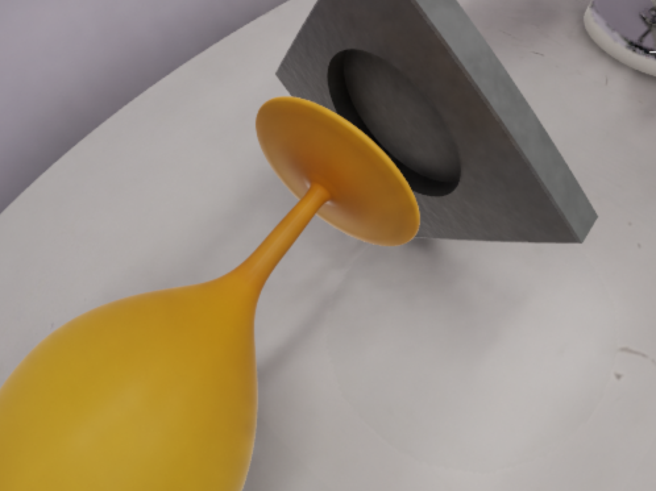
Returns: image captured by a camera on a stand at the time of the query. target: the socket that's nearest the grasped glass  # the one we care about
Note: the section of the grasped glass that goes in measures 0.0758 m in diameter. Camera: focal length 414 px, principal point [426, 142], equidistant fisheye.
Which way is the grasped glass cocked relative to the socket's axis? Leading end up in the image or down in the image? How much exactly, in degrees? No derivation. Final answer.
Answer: 7.5° up
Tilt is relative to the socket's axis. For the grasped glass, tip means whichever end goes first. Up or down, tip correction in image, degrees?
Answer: Down 7.5°
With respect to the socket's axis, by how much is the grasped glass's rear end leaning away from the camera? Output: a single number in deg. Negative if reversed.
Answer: -9.5
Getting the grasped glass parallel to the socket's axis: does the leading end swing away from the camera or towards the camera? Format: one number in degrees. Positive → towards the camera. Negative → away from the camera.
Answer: 9.5
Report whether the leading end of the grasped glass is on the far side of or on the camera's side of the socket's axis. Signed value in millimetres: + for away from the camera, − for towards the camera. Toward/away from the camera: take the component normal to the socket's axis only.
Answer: -6
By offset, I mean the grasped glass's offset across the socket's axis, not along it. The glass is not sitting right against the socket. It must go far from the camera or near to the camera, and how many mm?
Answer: Far from the camera, by 6 mm.
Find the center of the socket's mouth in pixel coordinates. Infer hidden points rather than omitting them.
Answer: [387, 128]
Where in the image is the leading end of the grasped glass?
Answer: [333, 176]
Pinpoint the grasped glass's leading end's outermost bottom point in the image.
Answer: [405, 240]
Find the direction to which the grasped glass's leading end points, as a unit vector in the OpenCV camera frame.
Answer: [0.46, -0.64, 0.61]
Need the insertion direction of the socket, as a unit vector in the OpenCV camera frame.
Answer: [0.63, -0.60, 0.49]
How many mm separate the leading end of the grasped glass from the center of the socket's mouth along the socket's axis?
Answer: 34 mm
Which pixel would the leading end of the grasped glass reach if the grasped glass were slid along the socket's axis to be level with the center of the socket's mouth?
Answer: [393, 124]
